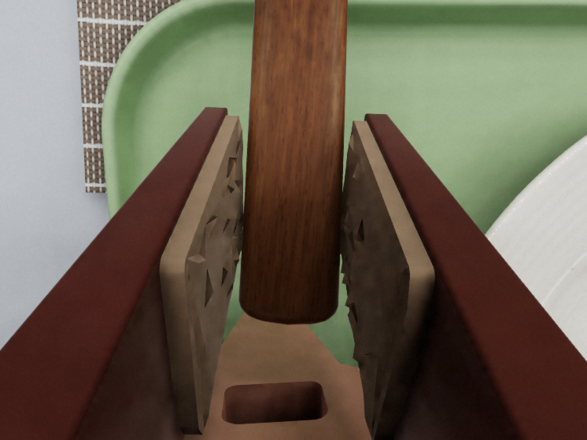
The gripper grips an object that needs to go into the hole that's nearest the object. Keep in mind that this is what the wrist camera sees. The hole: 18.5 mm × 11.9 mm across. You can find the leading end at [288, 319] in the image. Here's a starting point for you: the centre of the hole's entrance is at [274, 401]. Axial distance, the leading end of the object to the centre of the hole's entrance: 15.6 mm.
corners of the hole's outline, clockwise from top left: [225, 385], [320, 380], [330, 418], [219, 425]
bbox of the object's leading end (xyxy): [247, 311, 330, 328]
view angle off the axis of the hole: 57 degrees
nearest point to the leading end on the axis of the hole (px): [271, 319]
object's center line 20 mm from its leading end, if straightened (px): [285, 205]
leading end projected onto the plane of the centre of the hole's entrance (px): [290, 401]
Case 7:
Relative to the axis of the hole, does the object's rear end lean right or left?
right
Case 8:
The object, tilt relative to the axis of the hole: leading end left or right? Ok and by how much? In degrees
left, 4 degrees
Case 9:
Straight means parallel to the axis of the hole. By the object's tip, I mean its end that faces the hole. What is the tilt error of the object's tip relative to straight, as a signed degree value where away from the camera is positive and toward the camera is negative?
-5°
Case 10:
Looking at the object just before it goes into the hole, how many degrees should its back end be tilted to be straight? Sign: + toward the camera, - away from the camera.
+5°
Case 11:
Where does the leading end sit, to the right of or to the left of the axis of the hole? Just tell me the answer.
right
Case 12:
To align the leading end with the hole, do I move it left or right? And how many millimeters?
left, 3 mm
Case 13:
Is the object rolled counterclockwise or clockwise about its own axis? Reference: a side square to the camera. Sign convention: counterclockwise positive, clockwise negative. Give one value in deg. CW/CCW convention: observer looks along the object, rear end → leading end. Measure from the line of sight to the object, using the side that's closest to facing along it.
+1
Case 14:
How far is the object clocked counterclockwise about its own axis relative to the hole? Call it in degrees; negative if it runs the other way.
-4
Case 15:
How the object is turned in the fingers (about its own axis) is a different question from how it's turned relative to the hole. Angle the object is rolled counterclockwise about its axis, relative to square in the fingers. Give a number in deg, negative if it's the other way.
0
